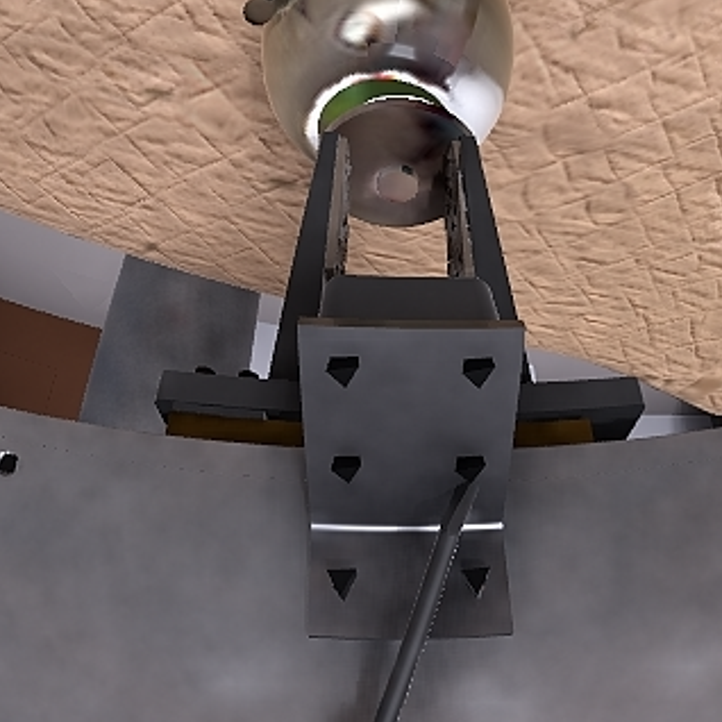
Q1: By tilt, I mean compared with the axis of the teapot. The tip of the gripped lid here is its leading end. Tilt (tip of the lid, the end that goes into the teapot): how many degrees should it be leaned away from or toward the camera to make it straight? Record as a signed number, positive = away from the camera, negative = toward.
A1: -4°
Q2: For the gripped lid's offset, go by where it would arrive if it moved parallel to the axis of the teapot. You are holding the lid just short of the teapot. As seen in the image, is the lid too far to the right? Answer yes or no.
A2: Yes
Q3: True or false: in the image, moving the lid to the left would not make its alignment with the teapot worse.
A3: True
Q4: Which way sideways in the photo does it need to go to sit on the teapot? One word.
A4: left
